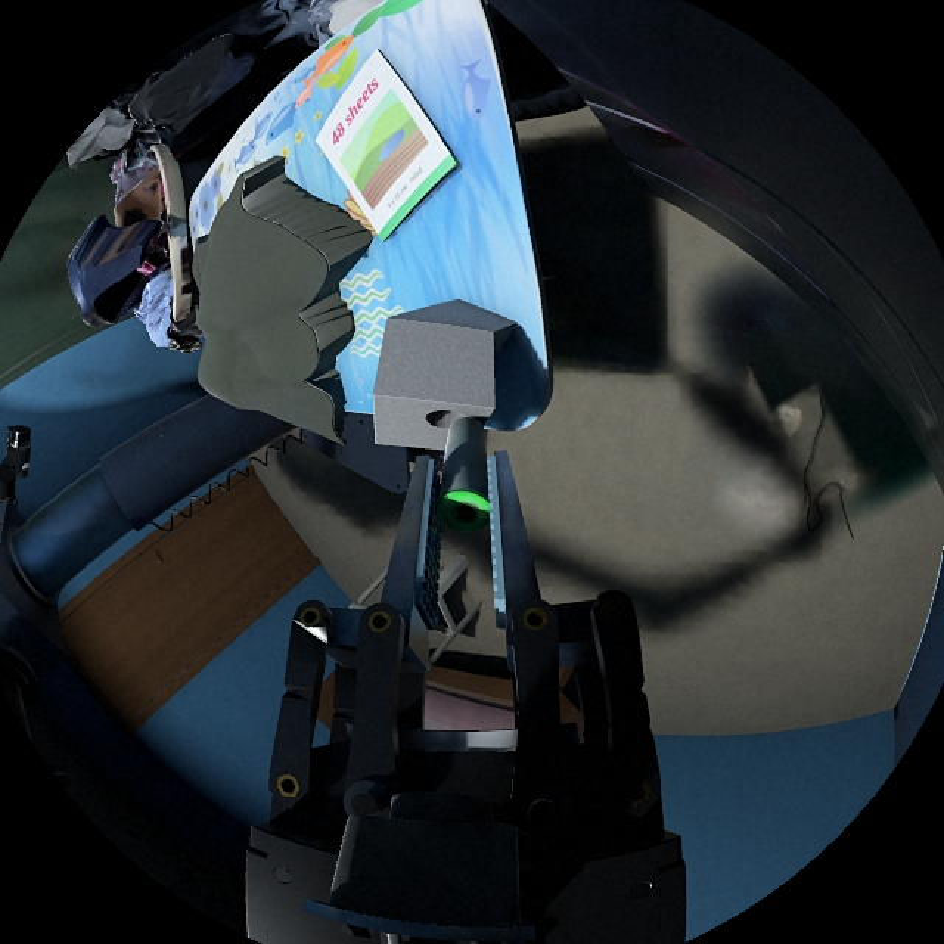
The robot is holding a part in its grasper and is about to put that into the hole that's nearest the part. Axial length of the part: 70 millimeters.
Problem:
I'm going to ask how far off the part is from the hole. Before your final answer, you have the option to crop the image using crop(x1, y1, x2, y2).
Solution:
crop(350, 390, 560, 600)
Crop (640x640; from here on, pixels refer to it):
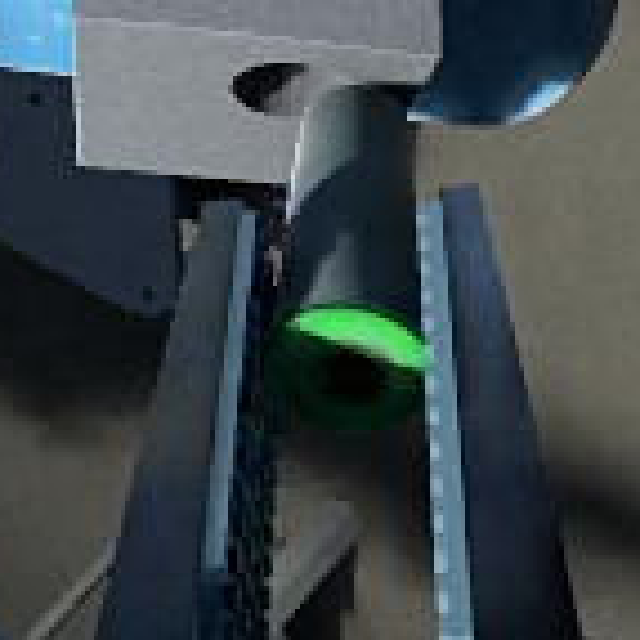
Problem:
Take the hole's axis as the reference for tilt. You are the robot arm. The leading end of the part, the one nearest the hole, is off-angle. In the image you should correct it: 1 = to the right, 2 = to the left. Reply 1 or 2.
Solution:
2
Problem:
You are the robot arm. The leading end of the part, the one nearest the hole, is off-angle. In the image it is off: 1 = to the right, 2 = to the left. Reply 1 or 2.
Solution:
1
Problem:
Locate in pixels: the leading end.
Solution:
[356, 128]
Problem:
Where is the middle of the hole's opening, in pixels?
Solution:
[294, 91]
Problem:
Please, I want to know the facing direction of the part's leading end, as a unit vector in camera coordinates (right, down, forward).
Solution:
[0.01, -0.53, 0.85]
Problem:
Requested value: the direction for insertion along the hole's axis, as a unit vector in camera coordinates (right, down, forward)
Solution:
[0.01, -0.94, 0.33]
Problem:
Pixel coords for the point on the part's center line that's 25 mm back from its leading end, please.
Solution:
[352, 198]
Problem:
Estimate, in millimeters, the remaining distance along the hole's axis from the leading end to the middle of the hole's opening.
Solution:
7 mm
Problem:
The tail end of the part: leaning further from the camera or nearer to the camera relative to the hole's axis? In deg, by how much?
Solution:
39° nearer
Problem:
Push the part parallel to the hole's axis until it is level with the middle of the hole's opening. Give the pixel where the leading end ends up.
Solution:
[357, 94]
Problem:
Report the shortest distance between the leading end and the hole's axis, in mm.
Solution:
11
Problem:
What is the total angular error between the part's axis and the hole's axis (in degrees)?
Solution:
39
